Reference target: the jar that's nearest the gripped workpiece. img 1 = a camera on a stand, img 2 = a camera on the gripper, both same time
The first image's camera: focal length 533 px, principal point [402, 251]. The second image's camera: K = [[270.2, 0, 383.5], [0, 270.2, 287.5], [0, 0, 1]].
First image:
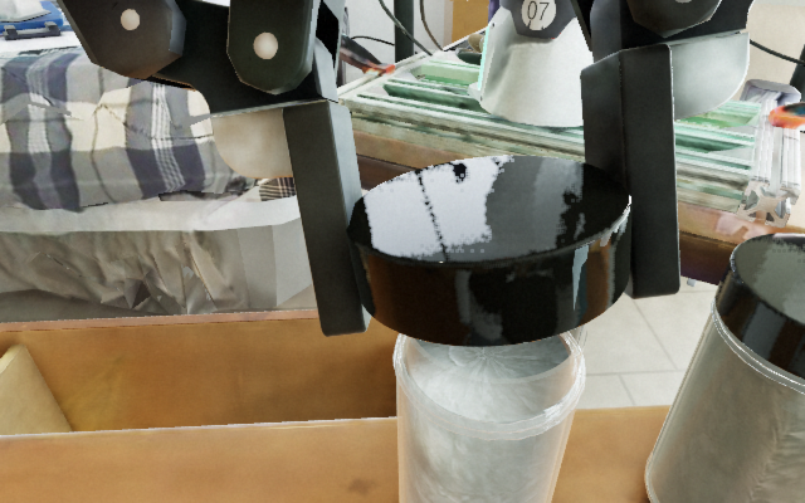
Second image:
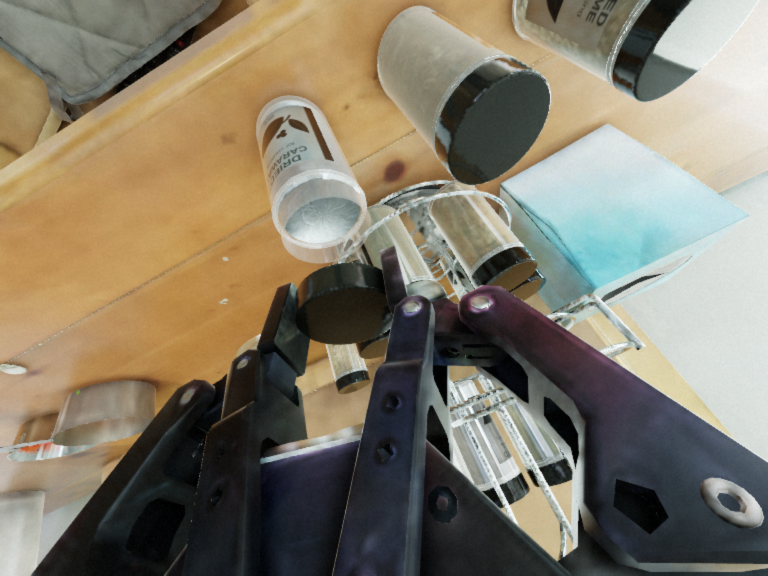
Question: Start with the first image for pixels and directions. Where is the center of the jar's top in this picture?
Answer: [492, 312]
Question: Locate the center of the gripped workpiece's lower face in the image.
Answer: [487, 267]
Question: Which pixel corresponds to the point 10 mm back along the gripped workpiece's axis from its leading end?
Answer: [482, 212]
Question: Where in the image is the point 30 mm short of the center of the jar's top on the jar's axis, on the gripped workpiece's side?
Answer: [505, 191]
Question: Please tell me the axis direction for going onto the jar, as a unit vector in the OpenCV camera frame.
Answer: [0.01, 0.82, 0.57]
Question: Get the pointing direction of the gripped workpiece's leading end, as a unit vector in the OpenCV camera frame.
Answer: [0.15, 0.89, 0.44]
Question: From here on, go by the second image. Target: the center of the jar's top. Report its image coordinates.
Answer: [328, 233]
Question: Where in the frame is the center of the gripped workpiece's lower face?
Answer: [346, 296]
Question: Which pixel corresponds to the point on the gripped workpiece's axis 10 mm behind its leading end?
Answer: [348, 315]
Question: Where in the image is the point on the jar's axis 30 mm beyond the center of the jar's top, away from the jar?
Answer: [347, 286]
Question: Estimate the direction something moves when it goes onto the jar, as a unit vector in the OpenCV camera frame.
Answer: [-0.34, -0.79, 0.51]
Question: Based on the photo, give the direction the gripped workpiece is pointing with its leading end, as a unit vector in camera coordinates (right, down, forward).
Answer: [-0.18, -0.77, 0.61]
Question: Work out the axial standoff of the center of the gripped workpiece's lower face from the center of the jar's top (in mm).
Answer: 24.2 mm
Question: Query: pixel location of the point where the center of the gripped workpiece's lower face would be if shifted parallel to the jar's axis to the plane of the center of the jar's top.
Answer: [333, 257]
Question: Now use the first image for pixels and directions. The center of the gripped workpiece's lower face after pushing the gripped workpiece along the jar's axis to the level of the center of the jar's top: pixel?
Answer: [477, 367]
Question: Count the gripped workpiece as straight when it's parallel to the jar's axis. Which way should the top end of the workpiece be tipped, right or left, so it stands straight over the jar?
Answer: It should be tipped right.
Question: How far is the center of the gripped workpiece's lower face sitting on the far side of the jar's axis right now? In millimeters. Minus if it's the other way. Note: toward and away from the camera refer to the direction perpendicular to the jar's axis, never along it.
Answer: -16.6
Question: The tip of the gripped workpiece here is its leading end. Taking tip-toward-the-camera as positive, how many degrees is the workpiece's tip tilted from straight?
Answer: 7 degrees
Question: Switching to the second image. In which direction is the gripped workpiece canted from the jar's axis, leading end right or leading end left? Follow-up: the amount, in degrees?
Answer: Right, 9°
